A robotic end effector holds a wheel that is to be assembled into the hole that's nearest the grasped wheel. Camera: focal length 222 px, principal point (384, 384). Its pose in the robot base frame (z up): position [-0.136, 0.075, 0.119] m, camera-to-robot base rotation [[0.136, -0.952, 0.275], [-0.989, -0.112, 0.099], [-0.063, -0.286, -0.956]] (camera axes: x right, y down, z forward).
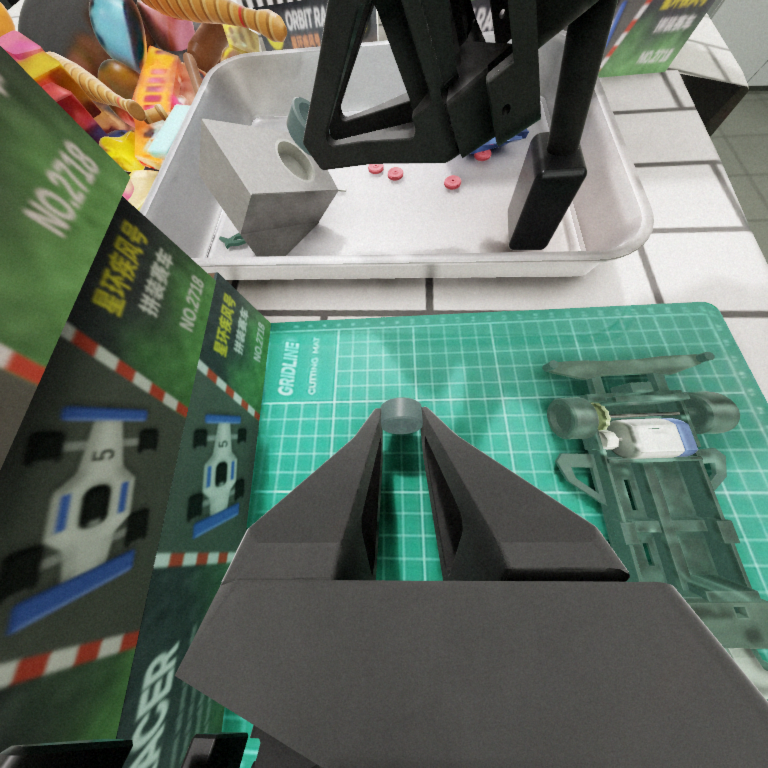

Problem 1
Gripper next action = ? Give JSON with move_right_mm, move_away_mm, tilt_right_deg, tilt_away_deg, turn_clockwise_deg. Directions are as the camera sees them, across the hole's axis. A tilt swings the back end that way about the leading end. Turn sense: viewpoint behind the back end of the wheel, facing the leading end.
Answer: {"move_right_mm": 0.0, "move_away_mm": 0.0, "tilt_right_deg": 2, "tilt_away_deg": 0, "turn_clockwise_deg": 0}

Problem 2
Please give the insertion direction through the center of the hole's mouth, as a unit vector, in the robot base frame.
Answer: [-0.03, 0.71, -0.71]

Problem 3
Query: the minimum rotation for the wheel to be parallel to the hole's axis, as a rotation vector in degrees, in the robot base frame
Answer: [2, 0, 0]
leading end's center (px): (305, 138)
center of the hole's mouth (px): (296, 161)
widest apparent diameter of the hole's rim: 48 px
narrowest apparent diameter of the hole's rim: 22 px
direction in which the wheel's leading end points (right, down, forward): [-0.63, 0.17, 0.75]
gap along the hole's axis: 14.2 mm
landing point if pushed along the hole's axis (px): (296, 161)
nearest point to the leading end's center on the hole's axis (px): (305, 138)
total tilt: 2 degrees
